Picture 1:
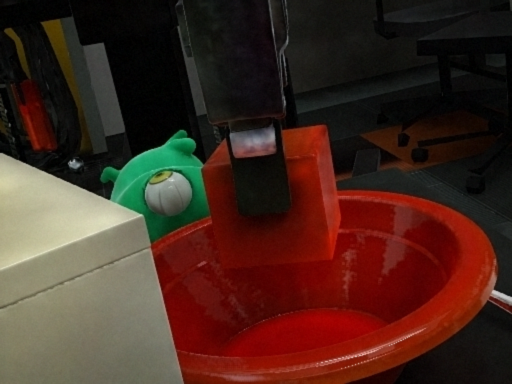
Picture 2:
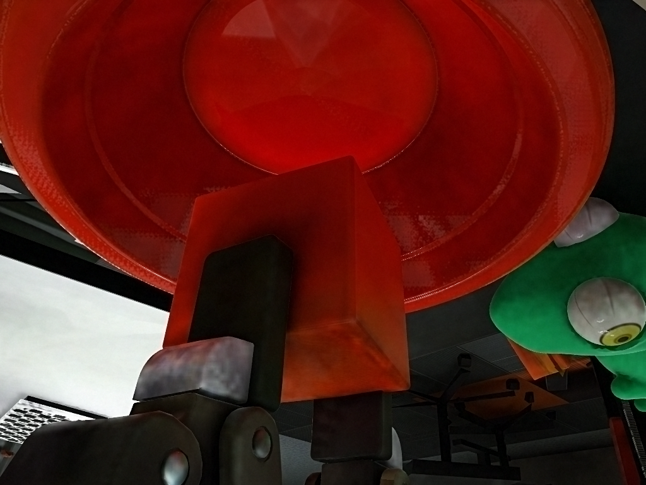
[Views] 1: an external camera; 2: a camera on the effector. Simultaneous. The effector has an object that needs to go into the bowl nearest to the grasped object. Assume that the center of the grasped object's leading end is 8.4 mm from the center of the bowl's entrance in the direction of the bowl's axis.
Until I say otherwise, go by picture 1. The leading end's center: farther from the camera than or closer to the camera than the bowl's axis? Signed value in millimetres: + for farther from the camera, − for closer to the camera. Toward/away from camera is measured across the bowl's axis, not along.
+2
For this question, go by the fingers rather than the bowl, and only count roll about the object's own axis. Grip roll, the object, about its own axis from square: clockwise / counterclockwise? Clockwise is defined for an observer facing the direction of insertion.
Clockwise
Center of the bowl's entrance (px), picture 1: (287, 262)
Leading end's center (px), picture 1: (284, 243)
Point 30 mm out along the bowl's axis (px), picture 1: (276, 200)
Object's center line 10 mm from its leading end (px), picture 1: (280, 223)
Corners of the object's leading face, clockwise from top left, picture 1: (243, 228), (341, 219), (332, 261), (221, 271)
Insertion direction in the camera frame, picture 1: [0.17, 0.93, 0.33]
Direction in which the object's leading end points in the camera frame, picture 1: [0.18, 0.93, 0.31]
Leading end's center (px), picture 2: (304, 223)
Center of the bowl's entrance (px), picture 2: (302, 197)
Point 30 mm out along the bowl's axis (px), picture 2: (295, 282)
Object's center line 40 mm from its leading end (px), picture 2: (296, 348)
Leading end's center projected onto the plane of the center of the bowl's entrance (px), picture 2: (306, 201)
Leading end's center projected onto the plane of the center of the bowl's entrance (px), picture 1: (287, 260)
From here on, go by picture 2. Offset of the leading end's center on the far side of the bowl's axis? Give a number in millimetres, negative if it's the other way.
+2
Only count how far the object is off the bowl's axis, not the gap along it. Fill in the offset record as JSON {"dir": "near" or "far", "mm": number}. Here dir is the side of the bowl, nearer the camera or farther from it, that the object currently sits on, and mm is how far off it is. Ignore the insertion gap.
{"dir": "far", "mm": 2}
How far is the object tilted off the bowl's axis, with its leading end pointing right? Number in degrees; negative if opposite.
-0.8
